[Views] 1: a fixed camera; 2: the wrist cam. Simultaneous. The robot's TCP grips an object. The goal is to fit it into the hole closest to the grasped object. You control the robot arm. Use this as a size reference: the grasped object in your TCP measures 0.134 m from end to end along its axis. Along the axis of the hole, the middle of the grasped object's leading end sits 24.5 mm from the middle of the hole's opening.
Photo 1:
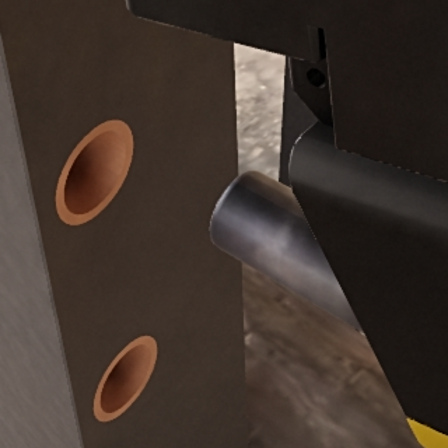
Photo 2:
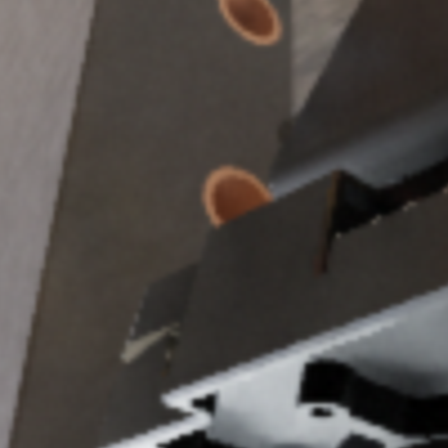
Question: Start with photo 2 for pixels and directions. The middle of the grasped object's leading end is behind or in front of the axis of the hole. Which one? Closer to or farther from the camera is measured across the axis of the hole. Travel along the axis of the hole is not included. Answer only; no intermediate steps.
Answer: In front

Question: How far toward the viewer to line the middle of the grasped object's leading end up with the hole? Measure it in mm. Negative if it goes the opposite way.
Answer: -5

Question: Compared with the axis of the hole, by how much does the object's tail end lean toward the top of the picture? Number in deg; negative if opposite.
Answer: 1

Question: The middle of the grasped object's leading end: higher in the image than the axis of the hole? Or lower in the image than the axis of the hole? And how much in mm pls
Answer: Higher, 3 mm

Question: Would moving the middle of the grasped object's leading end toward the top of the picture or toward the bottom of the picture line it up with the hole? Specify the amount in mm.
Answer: Down, 3 mm
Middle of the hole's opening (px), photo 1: (95,173)
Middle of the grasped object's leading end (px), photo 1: (233,206)
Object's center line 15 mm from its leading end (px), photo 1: (312,249)
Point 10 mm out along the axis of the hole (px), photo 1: (140,198)
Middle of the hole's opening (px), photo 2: (242,207)
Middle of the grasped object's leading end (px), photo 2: (302,147)
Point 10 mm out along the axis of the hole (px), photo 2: (275,184)
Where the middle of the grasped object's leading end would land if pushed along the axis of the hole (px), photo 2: (219,205)
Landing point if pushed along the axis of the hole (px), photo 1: (117,144)

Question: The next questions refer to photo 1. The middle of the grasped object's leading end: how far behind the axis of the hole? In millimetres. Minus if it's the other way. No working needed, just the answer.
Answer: 2
